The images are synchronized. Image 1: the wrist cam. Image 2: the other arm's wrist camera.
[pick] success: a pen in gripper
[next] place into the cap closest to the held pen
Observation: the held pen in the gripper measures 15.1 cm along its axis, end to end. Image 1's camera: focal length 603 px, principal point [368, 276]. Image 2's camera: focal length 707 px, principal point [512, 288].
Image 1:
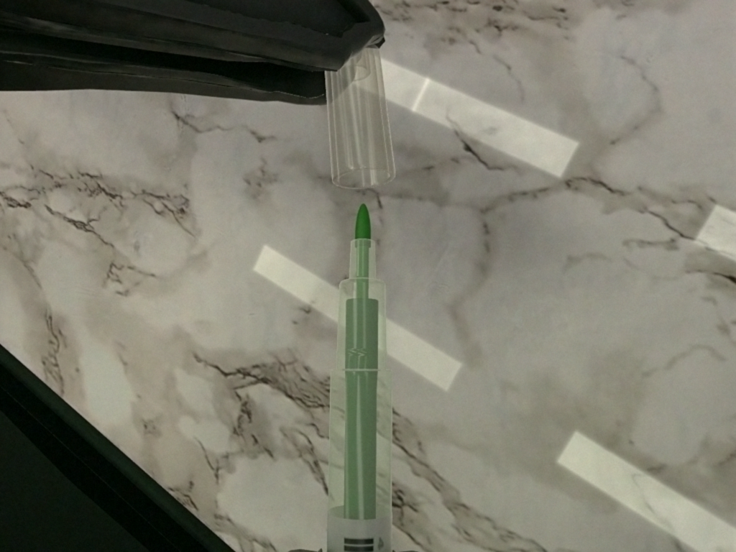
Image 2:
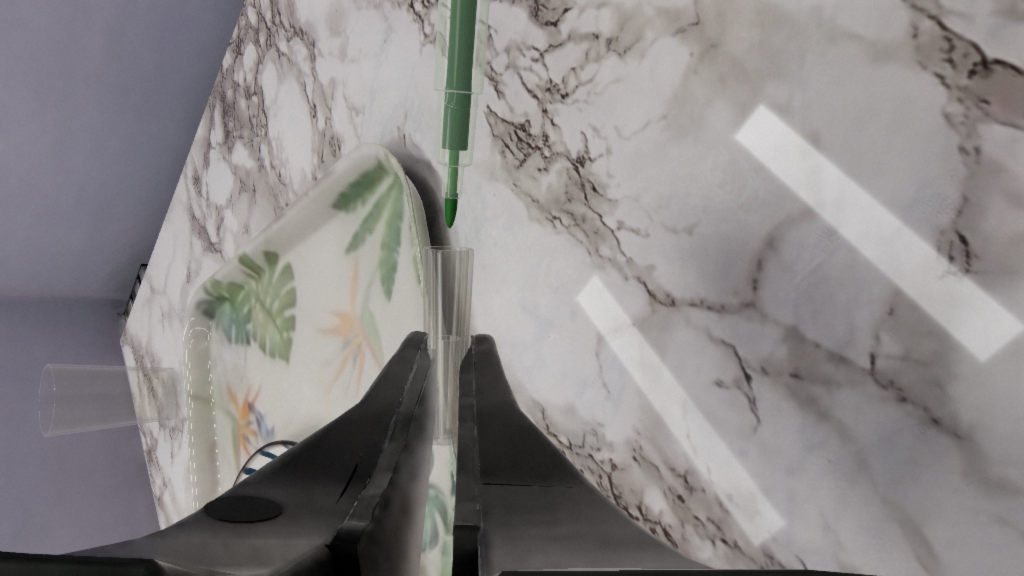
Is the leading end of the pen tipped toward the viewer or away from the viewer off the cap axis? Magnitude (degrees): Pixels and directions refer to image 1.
1° toward

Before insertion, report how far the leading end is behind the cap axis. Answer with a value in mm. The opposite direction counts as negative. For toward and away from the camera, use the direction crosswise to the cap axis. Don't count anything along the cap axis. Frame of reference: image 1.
-0.1

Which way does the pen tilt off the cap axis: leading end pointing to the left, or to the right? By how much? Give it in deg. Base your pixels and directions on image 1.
6° right

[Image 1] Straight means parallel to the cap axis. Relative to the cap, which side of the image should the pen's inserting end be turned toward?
Left
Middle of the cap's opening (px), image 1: [363, 178]
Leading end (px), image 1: [363, 203]
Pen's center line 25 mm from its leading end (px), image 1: [361, 357]
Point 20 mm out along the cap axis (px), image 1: [376, 298]
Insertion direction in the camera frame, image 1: [-0.10, -0.98, 0.16]
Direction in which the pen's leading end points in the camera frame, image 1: [0.01, -0.99, 0.15]
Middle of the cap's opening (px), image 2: [448, 248]
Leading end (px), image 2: [449, 228]
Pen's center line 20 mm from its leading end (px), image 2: [456, 128]
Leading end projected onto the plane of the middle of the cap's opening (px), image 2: [448, 248]
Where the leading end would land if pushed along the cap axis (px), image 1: [360, 179]
